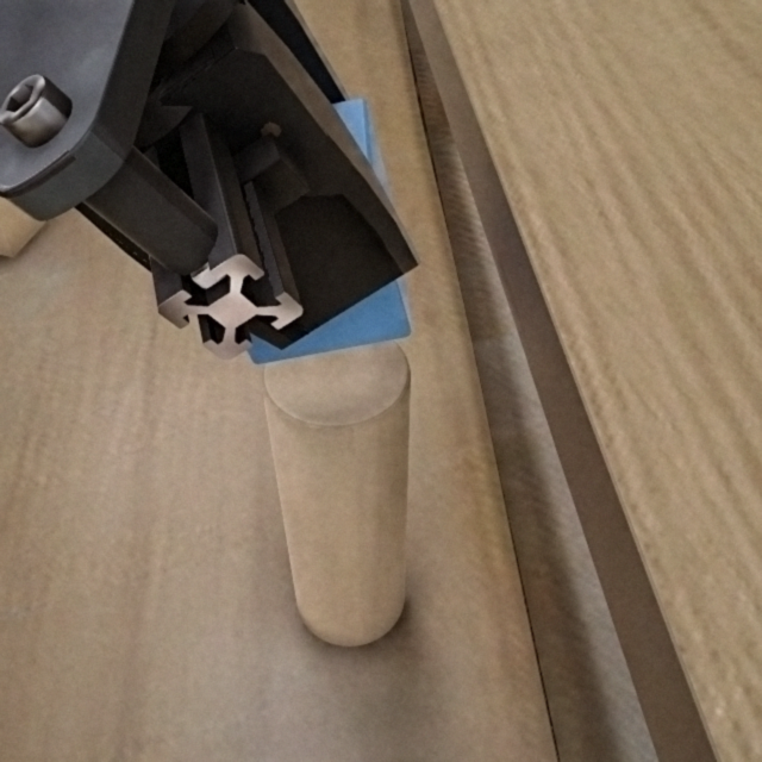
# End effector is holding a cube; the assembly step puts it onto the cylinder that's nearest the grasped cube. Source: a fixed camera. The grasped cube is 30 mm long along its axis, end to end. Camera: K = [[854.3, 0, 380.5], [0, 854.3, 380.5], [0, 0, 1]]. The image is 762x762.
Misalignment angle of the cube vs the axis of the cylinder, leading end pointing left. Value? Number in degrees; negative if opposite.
-12
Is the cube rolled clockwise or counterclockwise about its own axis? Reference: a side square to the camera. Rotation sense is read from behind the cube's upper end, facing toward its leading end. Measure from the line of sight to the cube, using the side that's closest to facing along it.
Clockwise
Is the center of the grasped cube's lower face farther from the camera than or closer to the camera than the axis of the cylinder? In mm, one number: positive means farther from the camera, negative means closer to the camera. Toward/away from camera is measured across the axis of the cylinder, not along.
0.5
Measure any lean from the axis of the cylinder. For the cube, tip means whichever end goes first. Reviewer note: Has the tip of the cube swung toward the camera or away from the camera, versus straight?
The tip has swung 7° away from the camera.
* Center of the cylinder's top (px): (335, 370)
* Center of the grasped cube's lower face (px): (329, 293)
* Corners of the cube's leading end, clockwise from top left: (256, 255), (400, 226), (413, 337), (253, 367)
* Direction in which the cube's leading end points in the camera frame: [0.21, 0.56, 0.80]
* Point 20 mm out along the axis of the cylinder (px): (330, 293)
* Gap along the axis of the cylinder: 19.6 mm
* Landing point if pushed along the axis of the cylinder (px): (334, 368)
